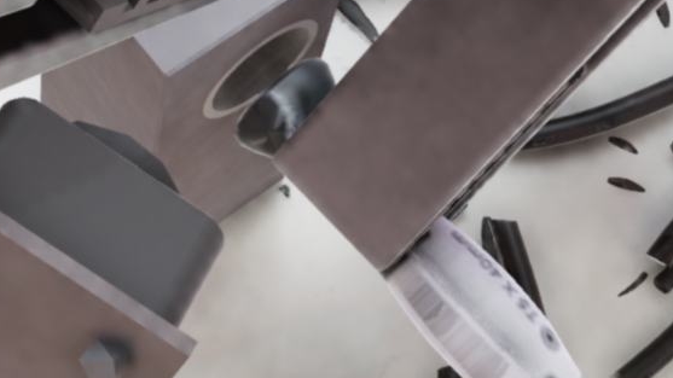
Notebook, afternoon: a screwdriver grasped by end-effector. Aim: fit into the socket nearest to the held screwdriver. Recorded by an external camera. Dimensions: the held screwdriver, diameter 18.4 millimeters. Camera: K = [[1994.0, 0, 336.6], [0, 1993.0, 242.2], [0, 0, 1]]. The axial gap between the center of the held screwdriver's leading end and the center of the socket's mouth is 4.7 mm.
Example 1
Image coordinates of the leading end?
(271, 91)
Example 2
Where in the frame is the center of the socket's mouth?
(260, 69)
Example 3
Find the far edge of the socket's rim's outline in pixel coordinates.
(271, 82)
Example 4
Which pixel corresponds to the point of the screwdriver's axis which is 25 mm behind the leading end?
(380, 209)
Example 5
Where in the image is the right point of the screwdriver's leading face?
(314, 51)
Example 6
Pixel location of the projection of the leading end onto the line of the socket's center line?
(279, 91)
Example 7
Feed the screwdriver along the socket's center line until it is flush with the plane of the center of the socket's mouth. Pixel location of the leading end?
(253, 68)
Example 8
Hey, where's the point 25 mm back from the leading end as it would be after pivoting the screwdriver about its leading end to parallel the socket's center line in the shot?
(373, 212)
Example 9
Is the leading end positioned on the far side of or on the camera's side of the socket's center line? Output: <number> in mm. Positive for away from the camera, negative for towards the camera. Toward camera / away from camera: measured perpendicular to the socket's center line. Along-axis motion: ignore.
-3.1
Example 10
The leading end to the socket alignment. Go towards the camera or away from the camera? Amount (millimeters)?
3.1 mm away
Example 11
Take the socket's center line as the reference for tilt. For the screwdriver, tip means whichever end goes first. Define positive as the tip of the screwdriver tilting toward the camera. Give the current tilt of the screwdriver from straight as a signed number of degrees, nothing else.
6
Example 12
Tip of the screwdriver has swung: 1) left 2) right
1
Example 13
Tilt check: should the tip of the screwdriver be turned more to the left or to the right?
right
